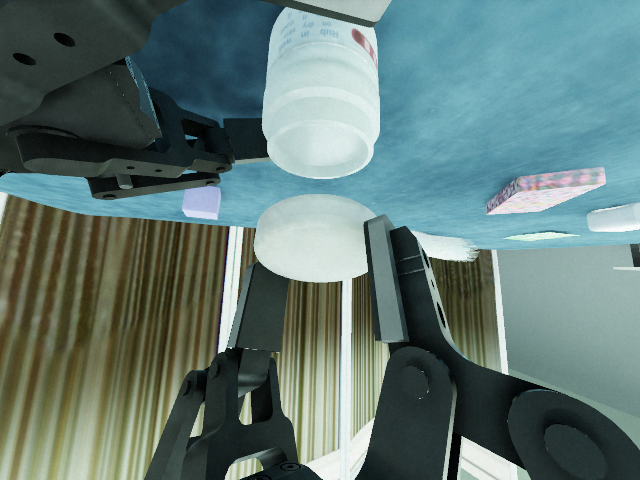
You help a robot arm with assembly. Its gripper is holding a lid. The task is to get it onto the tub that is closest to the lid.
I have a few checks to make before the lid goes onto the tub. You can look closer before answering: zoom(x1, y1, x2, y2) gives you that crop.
zoom(230, 70, 440, 280)
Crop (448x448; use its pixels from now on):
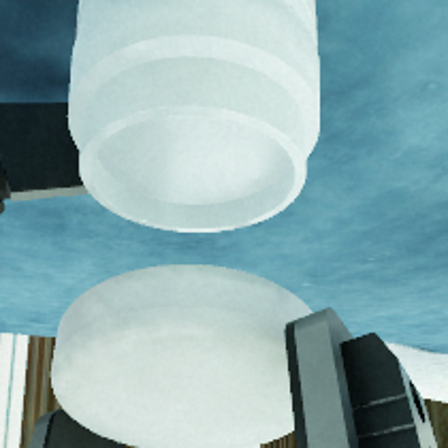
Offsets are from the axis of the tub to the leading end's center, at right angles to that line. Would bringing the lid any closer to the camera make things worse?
No
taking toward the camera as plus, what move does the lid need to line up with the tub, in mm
+11 mm
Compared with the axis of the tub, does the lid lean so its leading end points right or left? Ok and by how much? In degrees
0°
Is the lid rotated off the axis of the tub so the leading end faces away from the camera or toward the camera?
Away
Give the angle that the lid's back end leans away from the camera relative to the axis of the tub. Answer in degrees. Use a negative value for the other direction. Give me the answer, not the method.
-25
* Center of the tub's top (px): (192, 185)
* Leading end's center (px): (190, 356)
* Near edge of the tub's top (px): (194, 106)
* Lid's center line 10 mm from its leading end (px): (189, 397)
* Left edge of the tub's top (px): (82, 181)
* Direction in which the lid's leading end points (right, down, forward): [0.02, -0.84, 0.54]
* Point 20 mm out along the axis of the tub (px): (189, 281)
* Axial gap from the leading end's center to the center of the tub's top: 33 mm
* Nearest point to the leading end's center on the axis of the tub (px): (187, 347)
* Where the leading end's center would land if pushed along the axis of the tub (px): (194, 211)
